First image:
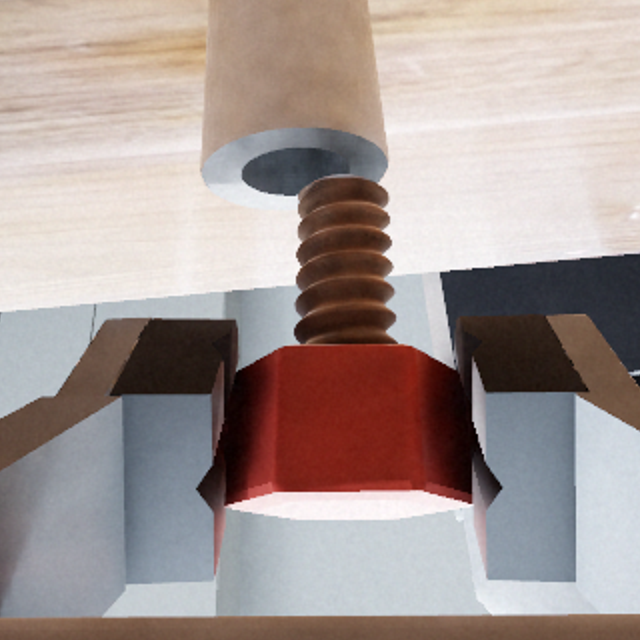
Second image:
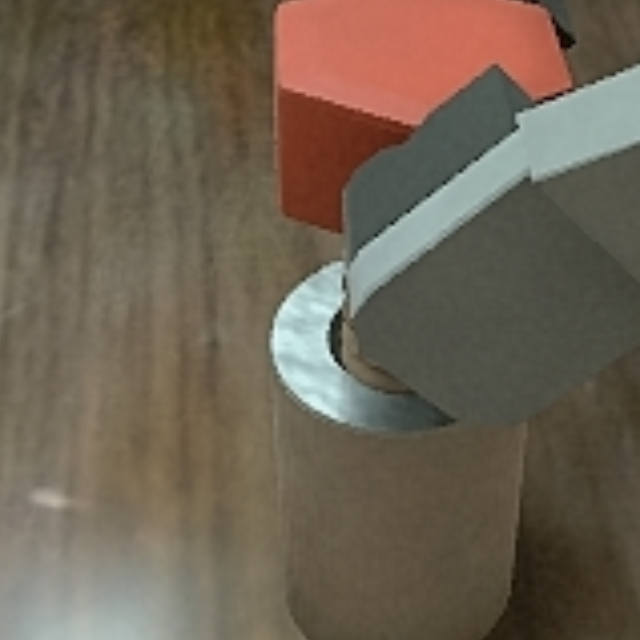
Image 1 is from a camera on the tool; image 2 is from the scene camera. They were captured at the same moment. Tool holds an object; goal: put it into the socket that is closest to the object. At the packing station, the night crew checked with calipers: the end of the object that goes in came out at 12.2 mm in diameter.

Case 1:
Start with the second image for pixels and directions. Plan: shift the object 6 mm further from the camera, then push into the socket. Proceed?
Not yet. Tilt the object's tail end 4° nearer to the camera, pivoting on its leading end. Then make that move, and guide it straight in.
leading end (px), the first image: [343, 191]
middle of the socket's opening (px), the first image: [295, 172]
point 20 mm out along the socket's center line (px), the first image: [302, 332]
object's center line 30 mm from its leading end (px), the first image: [347, 459]
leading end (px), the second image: [407, 359]
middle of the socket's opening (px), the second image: [404, 334]
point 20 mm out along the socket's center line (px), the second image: [407, 177]
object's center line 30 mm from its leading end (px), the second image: [420, 86]
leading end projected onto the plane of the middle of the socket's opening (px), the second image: [407, 381]
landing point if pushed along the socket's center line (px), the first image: [341, 170]
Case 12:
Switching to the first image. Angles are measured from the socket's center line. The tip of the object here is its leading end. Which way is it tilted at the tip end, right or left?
right
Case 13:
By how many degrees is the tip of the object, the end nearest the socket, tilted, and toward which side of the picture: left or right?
4° to the right
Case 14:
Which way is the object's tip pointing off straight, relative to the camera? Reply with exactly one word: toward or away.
away
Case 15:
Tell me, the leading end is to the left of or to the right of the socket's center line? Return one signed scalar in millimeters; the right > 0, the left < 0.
6
